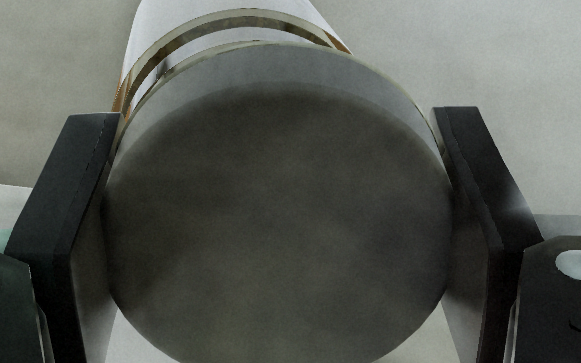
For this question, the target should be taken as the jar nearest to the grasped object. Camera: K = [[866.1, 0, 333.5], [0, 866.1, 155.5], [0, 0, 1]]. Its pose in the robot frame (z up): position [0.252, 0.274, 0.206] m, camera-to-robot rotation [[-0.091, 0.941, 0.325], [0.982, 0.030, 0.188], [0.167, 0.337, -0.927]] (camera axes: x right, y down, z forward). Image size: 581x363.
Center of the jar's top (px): (255, 174)
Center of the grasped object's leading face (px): (279, 195)
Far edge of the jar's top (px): (286, 290)
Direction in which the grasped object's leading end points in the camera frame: [-0.07, -0.47, 0.88]
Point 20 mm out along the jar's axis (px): (269, 232)
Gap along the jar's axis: 8.4 mm
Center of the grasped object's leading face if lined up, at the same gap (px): (260, 196)
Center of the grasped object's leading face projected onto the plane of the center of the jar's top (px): (273, 174)

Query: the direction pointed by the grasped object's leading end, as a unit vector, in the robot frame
[-0.15, 0.09, -0.98]

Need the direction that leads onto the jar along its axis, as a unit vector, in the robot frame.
[0.00, 0.00, -1.00]

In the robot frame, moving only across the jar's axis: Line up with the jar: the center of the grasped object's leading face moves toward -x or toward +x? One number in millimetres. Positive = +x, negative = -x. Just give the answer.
0.1

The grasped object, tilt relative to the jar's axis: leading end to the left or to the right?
Right

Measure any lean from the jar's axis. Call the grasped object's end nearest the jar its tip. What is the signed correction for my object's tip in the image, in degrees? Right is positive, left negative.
-7°

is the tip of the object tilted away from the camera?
no

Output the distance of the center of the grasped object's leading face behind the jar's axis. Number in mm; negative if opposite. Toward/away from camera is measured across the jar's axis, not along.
0.7

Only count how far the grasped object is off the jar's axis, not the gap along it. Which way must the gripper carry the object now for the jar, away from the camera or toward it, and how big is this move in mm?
Toward the camera, 0.7 mm.

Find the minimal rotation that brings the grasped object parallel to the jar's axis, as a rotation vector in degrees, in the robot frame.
[-5, -9, 0]
